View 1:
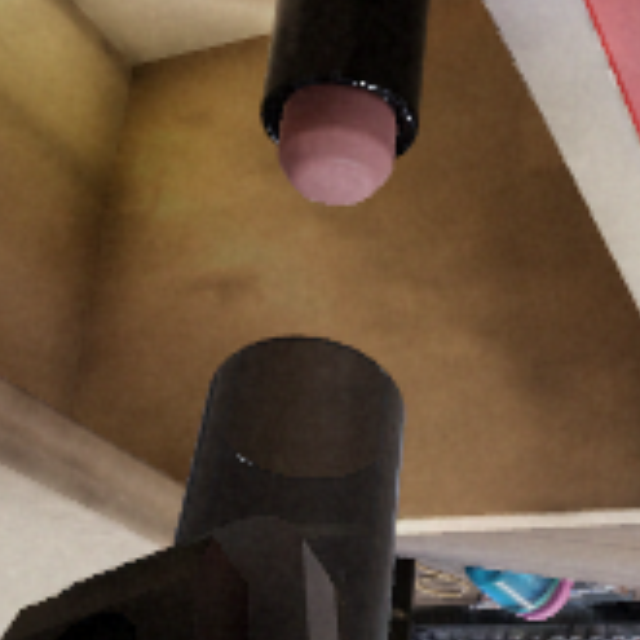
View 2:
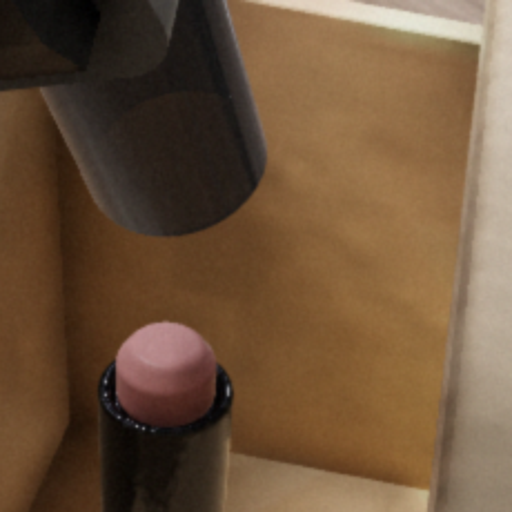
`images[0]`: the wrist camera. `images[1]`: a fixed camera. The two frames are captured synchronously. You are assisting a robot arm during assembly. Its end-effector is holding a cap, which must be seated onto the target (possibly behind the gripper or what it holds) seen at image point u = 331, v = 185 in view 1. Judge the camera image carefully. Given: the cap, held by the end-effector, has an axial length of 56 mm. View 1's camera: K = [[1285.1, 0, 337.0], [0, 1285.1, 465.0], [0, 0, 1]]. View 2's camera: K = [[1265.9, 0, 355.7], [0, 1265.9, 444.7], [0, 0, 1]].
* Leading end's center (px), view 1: [305, 411]
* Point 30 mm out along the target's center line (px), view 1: [297, 471]
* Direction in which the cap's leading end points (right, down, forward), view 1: [0.09, -0.71, 0.69]
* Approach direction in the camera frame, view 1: [0.10, -0.94, 0.33]
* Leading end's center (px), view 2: [177, 161]
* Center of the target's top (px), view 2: [167, 343]
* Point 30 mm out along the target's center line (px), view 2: [176, 109]
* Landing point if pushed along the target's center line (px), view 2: [170, 340]
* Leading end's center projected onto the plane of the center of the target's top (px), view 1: [332, 189]
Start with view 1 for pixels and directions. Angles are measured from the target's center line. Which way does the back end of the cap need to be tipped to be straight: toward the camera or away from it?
The back end needs to be tipped away from the camera.
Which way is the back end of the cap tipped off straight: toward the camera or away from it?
The back end is tipped toward the camera.
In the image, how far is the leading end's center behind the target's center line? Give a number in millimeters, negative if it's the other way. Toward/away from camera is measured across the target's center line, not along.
0.6
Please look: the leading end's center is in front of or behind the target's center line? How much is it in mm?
Behind, 0.6 mm
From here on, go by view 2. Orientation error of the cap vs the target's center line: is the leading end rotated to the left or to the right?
Right
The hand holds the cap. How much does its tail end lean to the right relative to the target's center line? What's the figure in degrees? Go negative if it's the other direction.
-15
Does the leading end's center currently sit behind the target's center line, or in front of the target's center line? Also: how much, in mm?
Behind, 0.5 mm
